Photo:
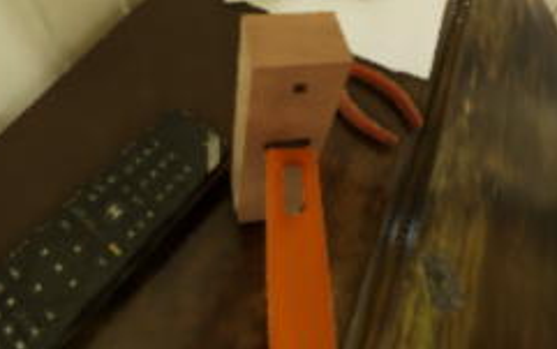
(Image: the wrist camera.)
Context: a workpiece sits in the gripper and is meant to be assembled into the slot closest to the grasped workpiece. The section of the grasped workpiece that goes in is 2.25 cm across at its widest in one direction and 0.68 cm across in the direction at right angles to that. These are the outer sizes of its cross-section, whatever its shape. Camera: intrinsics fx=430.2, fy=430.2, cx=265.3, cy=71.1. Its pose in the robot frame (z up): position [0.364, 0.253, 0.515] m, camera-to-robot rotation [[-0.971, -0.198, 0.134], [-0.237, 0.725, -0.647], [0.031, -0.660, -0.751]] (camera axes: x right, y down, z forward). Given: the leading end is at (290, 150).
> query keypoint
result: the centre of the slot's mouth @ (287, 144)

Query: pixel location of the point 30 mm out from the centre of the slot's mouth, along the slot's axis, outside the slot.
(300, 204)
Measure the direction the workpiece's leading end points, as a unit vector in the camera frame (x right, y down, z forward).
[-0.01, -0.69, 0.73]
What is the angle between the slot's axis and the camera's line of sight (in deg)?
60
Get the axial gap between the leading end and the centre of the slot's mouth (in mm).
9
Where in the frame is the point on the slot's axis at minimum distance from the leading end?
(290, 160)
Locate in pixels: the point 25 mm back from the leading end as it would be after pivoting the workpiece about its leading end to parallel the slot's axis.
(302, 203)
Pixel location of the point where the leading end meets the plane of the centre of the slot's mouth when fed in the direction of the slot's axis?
(286, 134)
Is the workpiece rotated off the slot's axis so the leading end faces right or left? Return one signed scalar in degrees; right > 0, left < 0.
8
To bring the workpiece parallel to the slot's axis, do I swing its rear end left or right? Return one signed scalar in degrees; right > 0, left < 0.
8
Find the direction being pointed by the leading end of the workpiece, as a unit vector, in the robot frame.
[0.25, -0.96, -0.10]
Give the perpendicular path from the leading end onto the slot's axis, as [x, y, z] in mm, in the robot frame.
[-0.7, -0.3, -9.1]
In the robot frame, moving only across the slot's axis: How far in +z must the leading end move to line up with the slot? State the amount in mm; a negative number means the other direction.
-9
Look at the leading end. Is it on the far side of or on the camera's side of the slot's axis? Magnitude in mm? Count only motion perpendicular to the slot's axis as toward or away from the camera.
9 mm to the camera's side
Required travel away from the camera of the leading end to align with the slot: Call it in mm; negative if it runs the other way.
9
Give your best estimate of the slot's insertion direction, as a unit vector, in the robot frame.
[0.39, -0.92, 0.00]
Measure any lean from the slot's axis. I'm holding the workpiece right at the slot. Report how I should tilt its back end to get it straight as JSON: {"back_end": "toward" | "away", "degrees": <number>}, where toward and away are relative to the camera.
{"back_end": "away", "degrees": 7}
